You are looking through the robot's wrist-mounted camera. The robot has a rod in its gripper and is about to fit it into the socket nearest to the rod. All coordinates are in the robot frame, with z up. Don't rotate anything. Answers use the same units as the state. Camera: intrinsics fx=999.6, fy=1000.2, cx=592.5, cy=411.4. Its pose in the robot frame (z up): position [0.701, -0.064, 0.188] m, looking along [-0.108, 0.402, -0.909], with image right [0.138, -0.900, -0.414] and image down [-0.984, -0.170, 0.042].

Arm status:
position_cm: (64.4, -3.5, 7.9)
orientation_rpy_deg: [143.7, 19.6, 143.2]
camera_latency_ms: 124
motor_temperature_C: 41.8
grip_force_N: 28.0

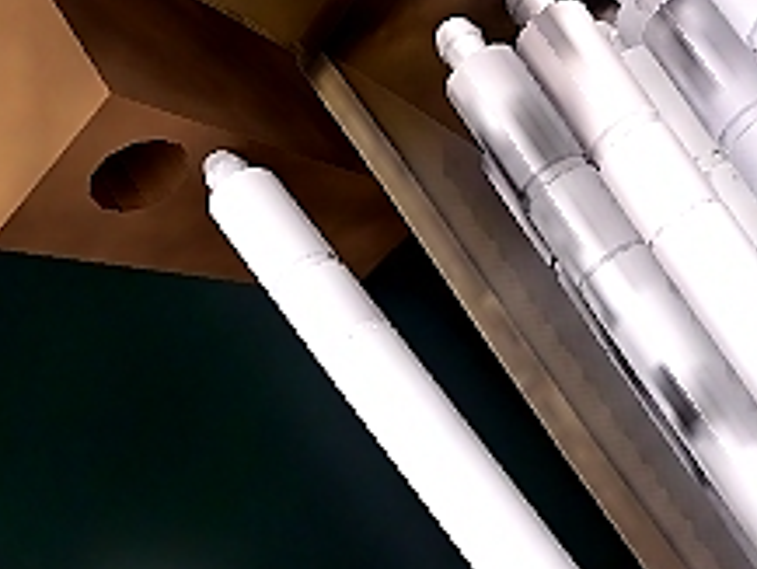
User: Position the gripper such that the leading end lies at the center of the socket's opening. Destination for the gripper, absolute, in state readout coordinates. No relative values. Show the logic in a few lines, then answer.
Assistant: Now at (64.4, -3.5, 7.9)
Move by (-0.4, 0.6, 0.9)
x: 64.4 - 0.4 = 64.0
y: -3.5 + 0.6 = -2.9
z: 7.9 + 0.9 = 8.8
=> (64.0, -2.9, 8.8)

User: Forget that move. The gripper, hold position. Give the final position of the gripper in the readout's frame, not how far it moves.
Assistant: (64.4, -3.5, 7.9)
